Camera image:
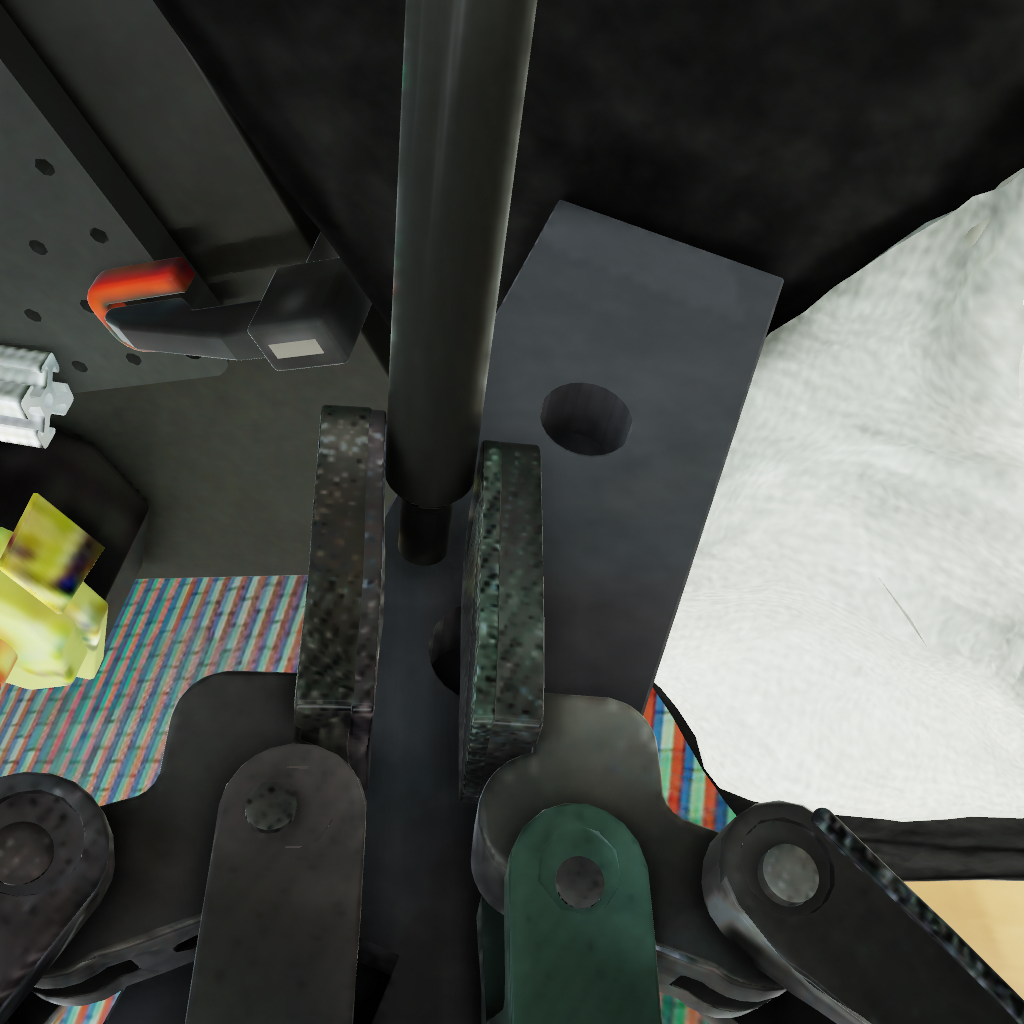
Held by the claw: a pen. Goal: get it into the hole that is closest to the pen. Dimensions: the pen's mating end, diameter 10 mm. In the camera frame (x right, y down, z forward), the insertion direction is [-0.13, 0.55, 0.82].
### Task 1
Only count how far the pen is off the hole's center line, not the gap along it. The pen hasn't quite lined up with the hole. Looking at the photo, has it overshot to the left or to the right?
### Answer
It has overshot to the left.
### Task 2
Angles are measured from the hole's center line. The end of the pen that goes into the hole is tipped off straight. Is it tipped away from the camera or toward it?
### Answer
toward
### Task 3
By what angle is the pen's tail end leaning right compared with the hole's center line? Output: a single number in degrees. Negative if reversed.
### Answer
-1
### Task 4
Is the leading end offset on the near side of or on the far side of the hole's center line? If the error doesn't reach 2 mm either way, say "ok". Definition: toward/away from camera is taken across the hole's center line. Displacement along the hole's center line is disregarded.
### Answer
Far side
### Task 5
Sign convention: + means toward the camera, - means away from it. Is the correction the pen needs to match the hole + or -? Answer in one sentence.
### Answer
The correction is +.
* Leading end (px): (423, 546)
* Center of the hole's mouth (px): (484, 650)
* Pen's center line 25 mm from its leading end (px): (437, 390)
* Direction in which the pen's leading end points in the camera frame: [-0.12, 0.68, 0.72]
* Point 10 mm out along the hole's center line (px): (492, 614)
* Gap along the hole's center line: 1.41 cm
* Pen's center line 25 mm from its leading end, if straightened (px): (437, 418)
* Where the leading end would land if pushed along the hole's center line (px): (416, 603)
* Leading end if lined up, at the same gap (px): (496, 597)
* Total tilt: 9 deg
